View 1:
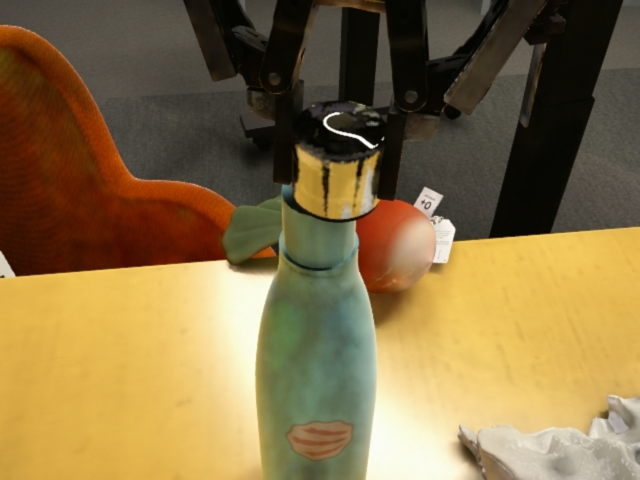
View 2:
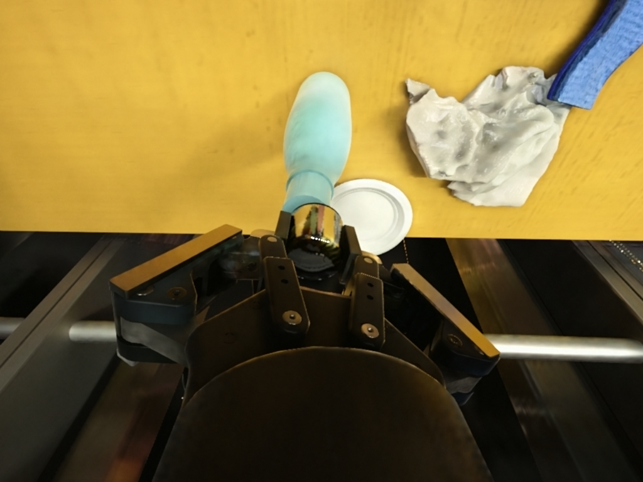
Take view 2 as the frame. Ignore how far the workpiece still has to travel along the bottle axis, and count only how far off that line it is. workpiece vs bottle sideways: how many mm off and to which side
7 mm, right
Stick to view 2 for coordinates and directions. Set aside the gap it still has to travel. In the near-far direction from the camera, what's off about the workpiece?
It's too far from the camera.
